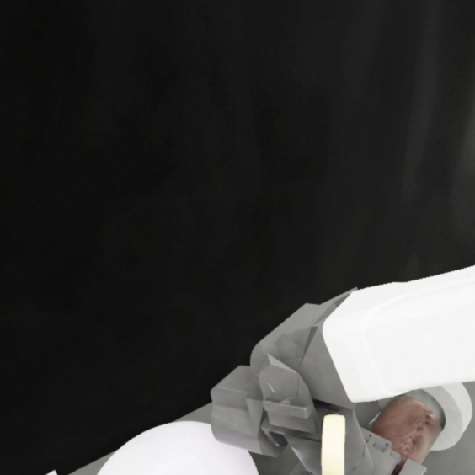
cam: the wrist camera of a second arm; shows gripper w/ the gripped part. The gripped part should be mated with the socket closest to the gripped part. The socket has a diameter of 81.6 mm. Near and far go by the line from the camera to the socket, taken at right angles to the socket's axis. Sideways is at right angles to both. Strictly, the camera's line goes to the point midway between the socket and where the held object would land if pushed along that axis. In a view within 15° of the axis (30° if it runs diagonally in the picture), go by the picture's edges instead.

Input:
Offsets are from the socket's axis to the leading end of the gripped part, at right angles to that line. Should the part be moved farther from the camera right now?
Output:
No

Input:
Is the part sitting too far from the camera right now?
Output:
Yes

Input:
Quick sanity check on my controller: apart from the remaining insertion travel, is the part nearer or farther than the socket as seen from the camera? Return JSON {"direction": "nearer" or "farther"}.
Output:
{"direction": "farther"}

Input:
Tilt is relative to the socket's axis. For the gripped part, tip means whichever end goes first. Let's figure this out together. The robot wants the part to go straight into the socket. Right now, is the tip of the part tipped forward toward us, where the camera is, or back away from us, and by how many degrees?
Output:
Forward toward us, 7 degrees.
